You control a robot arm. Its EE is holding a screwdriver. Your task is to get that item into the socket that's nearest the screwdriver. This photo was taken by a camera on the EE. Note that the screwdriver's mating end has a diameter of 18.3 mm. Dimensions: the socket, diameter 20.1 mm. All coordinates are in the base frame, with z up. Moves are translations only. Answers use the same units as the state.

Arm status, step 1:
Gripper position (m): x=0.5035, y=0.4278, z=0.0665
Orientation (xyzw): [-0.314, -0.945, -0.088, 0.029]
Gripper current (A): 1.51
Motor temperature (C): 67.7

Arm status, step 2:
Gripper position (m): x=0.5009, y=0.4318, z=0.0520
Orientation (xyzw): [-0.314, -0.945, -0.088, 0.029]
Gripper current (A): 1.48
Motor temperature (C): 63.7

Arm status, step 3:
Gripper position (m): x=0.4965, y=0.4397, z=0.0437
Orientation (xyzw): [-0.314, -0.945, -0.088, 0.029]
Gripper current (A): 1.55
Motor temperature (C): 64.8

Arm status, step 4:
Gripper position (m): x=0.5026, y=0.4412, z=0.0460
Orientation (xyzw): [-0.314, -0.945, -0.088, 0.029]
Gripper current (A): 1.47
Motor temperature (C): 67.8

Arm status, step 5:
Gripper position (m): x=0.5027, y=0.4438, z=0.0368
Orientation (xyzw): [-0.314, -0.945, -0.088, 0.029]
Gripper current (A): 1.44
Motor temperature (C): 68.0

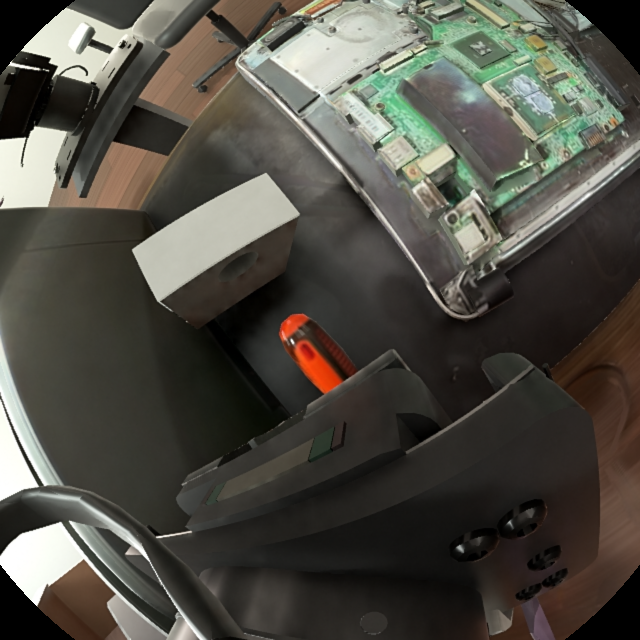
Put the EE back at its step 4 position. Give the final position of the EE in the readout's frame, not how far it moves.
x=0.5026, y=0.4412, z=0.0460
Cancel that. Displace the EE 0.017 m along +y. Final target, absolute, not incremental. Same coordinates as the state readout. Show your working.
Now at x=0.5027, y=0.4438, z=0.0368
Move by x=0.0000, y=0.0170, z=0.0000
x: 0.5027 + 0.0000 = 0.5027
y: 0.4438 + 0.0170 = 0.4608
z: 0.0368 + 0.0000 = 0.0368
Final answer: x=0.5027, y=0.4608, z=0.0368
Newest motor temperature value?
68.0 C
